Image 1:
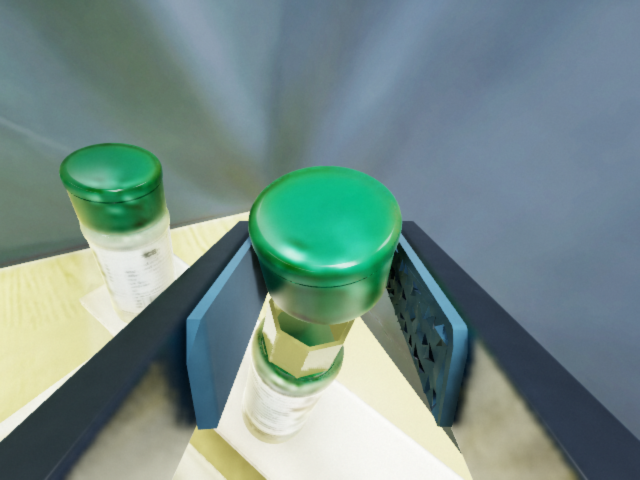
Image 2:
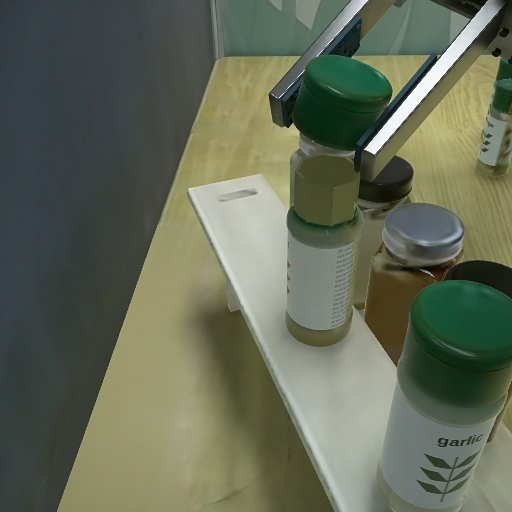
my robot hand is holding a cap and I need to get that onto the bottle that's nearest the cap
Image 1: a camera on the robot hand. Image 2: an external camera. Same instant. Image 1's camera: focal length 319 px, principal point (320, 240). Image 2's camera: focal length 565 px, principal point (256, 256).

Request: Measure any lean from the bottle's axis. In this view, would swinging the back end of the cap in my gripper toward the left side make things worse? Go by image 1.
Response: Yes
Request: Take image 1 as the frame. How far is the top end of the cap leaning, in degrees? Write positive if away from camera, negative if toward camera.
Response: -9°
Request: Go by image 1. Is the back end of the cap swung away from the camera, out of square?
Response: No
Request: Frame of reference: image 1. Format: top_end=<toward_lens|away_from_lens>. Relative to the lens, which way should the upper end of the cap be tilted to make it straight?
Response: top_end=away_from_lens
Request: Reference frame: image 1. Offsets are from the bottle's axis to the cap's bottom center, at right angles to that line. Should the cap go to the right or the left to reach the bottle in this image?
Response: The right
